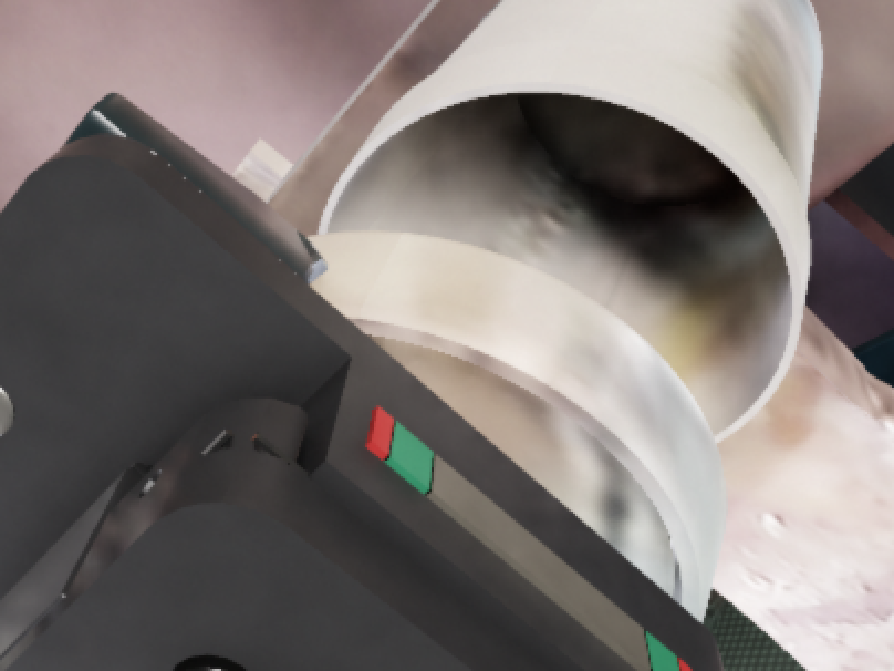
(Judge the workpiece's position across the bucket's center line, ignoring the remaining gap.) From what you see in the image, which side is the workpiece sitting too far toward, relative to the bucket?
The left
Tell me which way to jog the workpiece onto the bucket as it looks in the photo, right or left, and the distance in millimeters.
Right, 8 millimeters
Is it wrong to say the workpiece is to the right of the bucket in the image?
Yes
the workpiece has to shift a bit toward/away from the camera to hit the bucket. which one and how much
toward, 7 mm
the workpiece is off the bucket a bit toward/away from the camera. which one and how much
away, 7 mm
